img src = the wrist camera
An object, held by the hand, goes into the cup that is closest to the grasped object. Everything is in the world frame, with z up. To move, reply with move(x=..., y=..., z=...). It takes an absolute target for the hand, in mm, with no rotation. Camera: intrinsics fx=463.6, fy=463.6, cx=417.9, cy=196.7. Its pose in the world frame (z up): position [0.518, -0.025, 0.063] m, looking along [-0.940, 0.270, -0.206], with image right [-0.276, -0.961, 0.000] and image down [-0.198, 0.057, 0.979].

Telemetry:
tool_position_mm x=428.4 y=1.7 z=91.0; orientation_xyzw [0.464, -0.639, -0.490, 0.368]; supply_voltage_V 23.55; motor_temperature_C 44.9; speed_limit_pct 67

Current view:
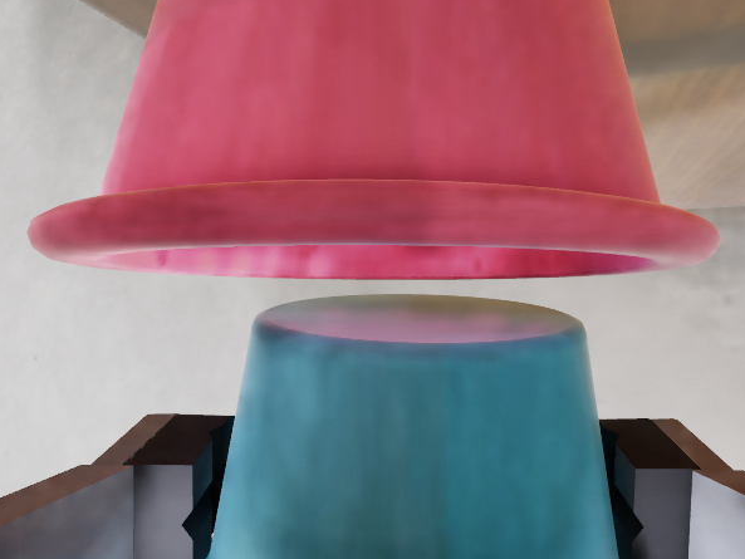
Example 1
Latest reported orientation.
[0.464, -0.639, -0.490, 0.368]
